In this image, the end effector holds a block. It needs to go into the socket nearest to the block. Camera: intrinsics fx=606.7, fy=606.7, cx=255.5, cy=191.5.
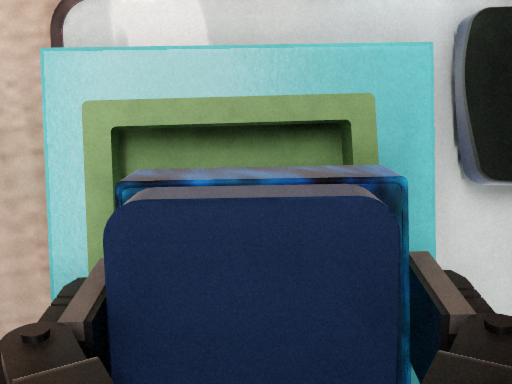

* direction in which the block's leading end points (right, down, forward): [0.00, -0.16, 0.99]
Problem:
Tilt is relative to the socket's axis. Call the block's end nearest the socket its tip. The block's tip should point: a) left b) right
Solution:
a
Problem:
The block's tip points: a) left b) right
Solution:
b
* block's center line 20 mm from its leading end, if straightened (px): (273,304)
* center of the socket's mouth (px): (240,241)
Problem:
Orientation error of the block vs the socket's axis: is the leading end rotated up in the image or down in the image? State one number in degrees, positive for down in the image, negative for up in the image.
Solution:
-6
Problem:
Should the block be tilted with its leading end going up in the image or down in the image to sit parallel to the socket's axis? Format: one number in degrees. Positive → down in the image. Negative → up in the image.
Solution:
+6
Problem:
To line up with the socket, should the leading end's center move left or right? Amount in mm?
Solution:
left, 6.4 mm
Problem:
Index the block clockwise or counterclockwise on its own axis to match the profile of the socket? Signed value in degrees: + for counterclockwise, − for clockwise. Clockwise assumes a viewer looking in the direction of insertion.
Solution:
+1
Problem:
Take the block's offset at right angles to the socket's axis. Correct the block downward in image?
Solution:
No
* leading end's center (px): (266,286)
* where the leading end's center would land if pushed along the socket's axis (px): (262,276)
